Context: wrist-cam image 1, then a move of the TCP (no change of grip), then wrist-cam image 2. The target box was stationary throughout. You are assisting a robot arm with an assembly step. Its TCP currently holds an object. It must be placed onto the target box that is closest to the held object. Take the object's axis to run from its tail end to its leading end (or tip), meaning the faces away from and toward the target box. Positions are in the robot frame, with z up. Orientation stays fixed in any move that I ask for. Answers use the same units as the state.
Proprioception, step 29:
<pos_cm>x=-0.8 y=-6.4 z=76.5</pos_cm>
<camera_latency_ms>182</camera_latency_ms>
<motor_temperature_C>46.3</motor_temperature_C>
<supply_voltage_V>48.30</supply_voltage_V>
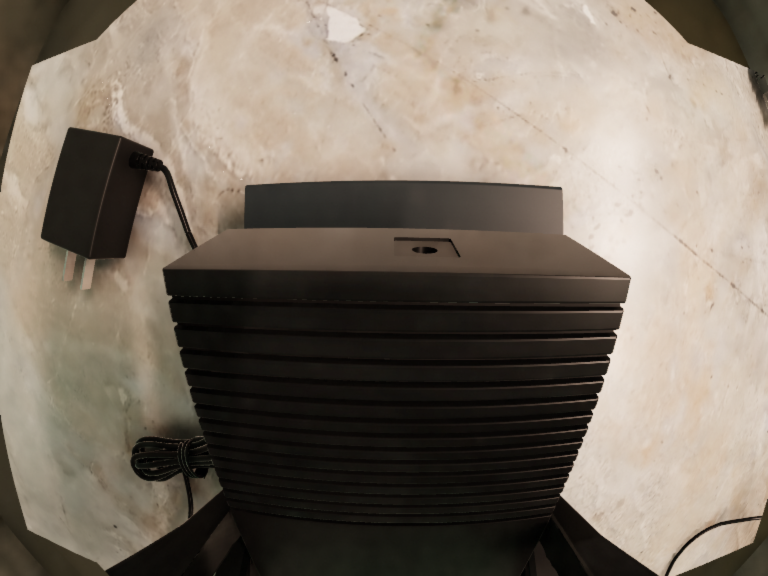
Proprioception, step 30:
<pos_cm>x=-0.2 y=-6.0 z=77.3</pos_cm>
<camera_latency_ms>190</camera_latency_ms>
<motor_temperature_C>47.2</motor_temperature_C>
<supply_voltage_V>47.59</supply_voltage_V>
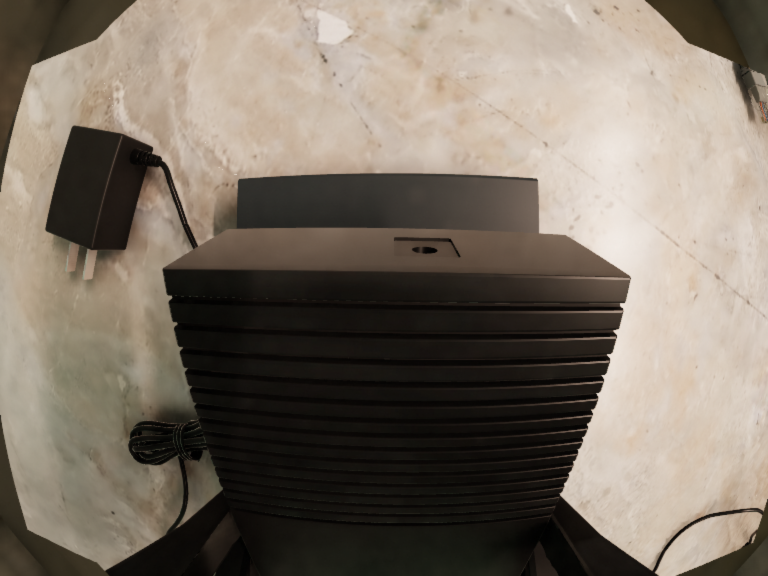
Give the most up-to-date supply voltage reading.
47.59 V
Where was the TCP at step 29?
x=-0.8 y=-6.4 z=76.5
